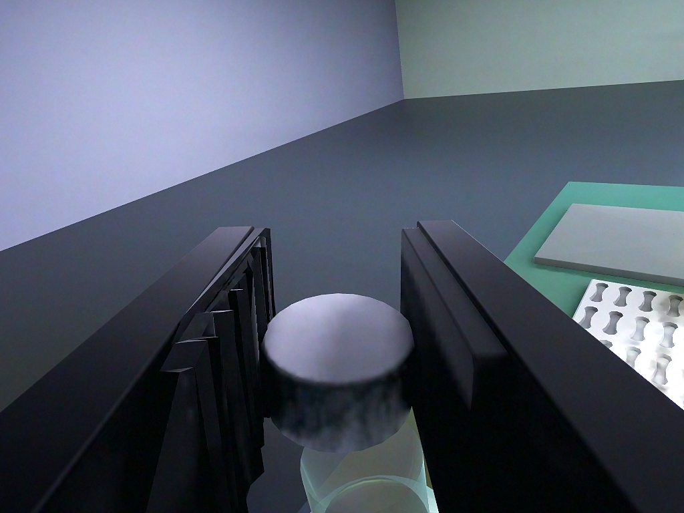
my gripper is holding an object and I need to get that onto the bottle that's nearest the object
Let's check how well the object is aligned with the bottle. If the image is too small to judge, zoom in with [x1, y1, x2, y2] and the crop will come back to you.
[180, 253, 440, 513]
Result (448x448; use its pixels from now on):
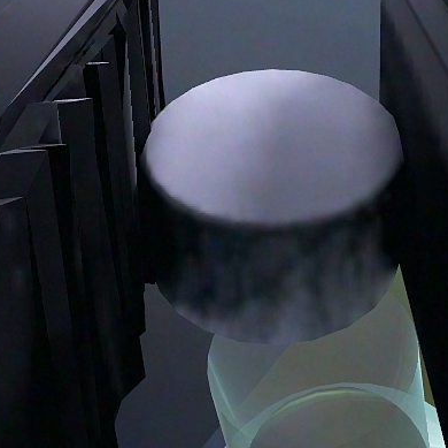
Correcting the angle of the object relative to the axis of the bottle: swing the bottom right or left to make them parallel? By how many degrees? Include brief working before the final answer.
Bottom at [275, 247]
10 mm back along its center line: [273, 168]
If it were straight, that would be at [258, 168]
The difference has a component of 14.5 px right
At about 10.5 px/mm, that's 14.5 / 10.5 = 1.4 mm
Its tail end leans asin(1.4 / 10) = 8° that way, so its bottom points left
Answer: 8° right
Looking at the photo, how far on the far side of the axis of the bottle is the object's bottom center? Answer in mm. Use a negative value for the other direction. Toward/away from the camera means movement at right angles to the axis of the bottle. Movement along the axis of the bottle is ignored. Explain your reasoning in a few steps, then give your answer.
Bottom at [275, 247], bottle at [311, 348]
Gap along the axis ≈ 11.4 mm
Pushed straight on, it lands at [291, 327]
Its miss has a component of 24.9 px away from the camera
Scale that way ≈ 7.78 px/mm
Offset = 24.9 / 7.78 = 3.2 mm
Answer: 3.2
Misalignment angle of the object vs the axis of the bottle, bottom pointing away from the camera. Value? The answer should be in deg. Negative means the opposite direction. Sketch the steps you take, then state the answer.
If it were straight, the object would be seen about 47° from end-on
It's seen about 46° from end-on
Its tail end leans 47 - 46 = 1° toward the camera, so its bottom points away from the camera
Answer: 1
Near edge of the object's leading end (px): [294, 351]
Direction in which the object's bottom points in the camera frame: [0.01, 0.90, 0.44]
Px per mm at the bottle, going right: 9.6
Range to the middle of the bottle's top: 8.7 cm
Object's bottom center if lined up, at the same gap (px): [295, 267]
